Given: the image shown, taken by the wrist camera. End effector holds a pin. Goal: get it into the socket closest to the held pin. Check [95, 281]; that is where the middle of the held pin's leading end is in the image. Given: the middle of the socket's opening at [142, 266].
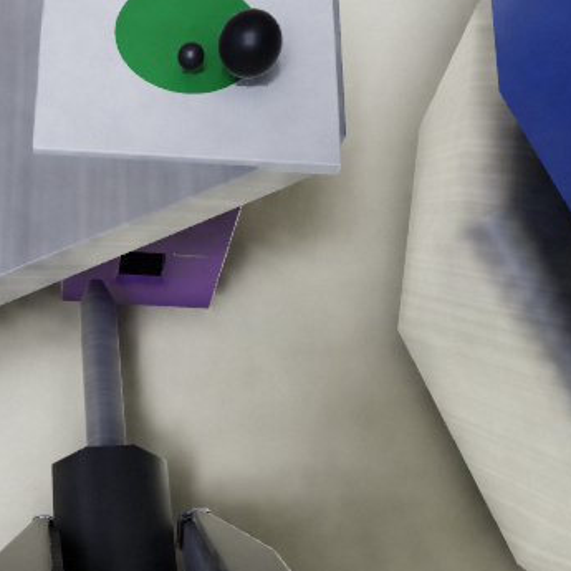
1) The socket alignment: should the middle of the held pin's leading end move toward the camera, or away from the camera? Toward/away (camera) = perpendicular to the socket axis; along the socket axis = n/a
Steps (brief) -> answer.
Leading end at [95, 281], socket at [142, 266]
Gap along the axis ≈ 3.5 mm
Pushed straight in, it lands at [97, 259]
Its miss has a component of 5.8 px toward the camera
Scale that way ≈ 4.07 px/mm
Offset = 5.8 / 4.07 = 1.4 mm
So: away
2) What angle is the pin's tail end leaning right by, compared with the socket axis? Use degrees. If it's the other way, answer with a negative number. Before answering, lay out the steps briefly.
Leading end at [95, 281]
30 mm back along its center line: [108, 476]
If it were straight, that would be at [85, 486]
The difference has a component of 23.0 px right
At about 7.98 px/mm, that's 23.0 / 7.98 = 2.9 mm
Its tail end leans asin(2.9 / 30) = 6° that way, so its leading end points left
So: 6
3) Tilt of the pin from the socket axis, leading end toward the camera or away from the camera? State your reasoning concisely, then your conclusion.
If it were straight, the pin would be seen about 58° from end-on
It's seen about 52° from end-on
Its tail end leans 58 - 52 = 6° toward the camera, so its leading end points away from the camera
So: away
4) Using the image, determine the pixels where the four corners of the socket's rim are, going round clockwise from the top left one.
[121, 252], [166, 254], [162, 280], [118, 278]
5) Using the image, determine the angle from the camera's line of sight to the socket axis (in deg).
57°
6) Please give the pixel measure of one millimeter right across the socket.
7.2
